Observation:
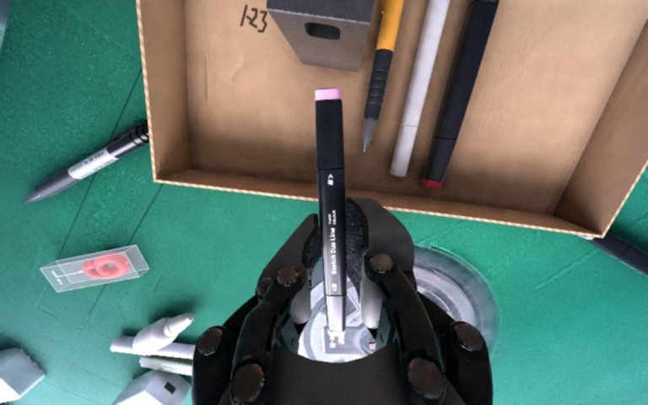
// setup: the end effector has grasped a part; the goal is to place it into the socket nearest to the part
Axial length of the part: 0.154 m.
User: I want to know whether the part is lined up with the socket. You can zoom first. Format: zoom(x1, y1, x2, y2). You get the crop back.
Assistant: zoom(200, 0, 470, 270)
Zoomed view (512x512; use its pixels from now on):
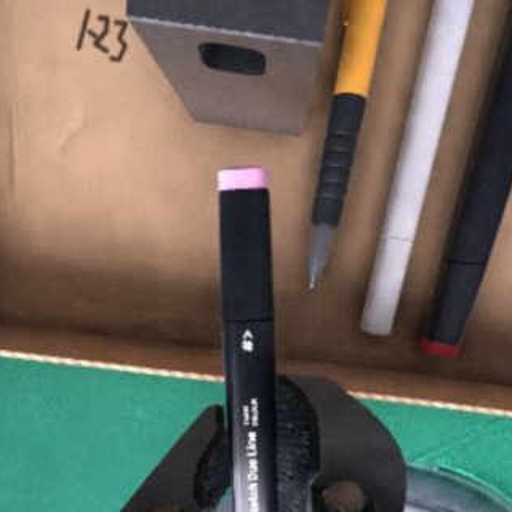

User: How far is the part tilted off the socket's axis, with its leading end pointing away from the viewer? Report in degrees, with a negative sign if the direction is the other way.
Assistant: -1

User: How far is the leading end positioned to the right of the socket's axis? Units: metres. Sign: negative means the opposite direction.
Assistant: 0.0060

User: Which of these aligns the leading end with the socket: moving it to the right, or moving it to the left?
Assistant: left

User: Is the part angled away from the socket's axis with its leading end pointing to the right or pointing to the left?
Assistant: left

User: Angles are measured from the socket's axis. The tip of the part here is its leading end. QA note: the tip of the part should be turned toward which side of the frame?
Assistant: Right

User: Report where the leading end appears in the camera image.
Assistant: (243, 168)

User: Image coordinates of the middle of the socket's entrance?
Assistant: (232, 60)

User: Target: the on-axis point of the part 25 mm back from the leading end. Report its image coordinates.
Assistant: (247, 271)

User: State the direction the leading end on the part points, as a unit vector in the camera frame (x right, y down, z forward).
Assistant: [-0.05, -0.94, -0.34]

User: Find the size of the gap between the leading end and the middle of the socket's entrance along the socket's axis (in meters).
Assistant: 0.0222 m

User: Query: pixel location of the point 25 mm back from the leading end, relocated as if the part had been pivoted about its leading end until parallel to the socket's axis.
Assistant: (229, 270)

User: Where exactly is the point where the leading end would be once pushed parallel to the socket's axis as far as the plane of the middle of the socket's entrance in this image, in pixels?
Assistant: (258, 64)

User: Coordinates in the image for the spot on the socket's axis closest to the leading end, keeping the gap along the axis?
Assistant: (219, 164)
